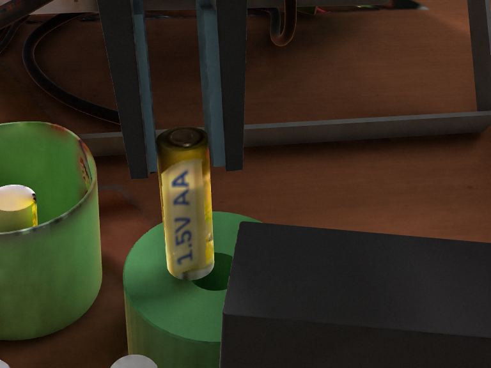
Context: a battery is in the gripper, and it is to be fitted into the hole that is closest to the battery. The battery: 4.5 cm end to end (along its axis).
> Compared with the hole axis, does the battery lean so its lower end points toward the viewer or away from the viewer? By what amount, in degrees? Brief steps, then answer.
If it were straight, the battery would be seen about 44° from end-on
It's seen about 50° from end-on
Its tail end leans 50 - 44 = 6° away from the viewer, so its lower end points toward the viewer
Final answer: 6° toward
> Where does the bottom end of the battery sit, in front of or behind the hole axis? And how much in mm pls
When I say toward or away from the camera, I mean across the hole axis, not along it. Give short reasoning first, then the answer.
Lower end at (190,265), hole at (215,270)
Gap along the axis ≈ 3.8 mm
Pushed straight in, it lands at (190,274)
Its miss has a component of 4.8 px toward the viewer
Scale that way ≈ 2.37 px/mm
Offset = 4.8 / 2.37 = 2.0 mm
Final answer: 2.0 mm in front
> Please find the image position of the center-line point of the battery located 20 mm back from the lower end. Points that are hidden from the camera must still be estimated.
(186,211)
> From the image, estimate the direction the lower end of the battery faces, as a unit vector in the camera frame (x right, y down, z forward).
[0.01, 0.83, 0.56]
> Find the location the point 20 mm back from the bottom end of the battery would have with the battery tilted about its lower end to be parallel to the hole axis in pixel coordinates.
(191,215)
